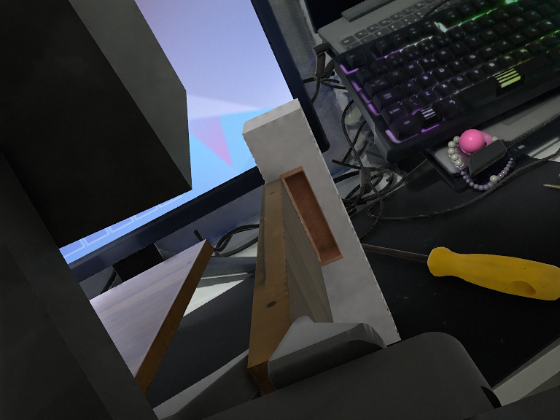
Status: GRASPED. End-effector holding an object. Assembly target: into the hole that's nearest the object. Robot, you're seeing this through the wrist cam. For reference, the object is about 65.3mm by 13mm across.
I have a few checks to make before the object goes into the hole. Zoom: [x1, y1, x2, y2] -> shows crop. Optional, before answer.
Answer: [150, 70, 460, 380]
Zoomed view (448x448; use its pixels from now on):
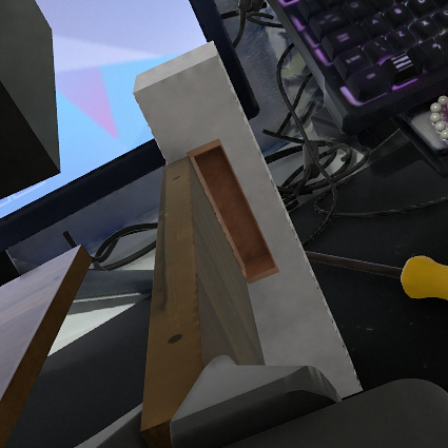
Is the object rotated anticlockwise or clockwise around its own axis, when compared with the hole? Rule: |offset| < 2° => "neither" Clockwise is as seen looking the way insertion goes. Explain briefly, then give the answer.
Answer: Across its leading end, its midline runs from (191, 230) to (218, 219)
Matched to the hole, that would run from (192, 230) to (218, 219)
So it's rolled about 0°
=> neither
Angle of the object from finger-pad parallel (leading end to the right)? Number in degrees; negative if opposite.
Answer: 0
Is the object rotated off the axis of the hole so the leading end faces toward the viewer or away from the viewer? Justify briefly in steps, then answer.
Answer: If it were straight, the object would be seen about 24° from end-on
It's seen about 18° from end-on
Its back end leans 24 - 18 = 6° toward the viewer, so its leading end points away from the viewer
=> Away
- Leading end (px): (205, 225)
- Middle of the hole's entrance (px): (234, 214)
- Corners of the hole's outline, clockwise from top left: (189, 158), (220, 144), (275, 267), (246, 278)
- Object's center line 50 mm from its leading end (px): (209, 264)
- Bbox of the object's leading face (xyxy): [162, 155, 246, 291]
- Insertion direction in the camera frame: [-0.02, -0.37, 0.93]
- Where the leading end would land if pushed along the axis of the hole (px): (204, 216)
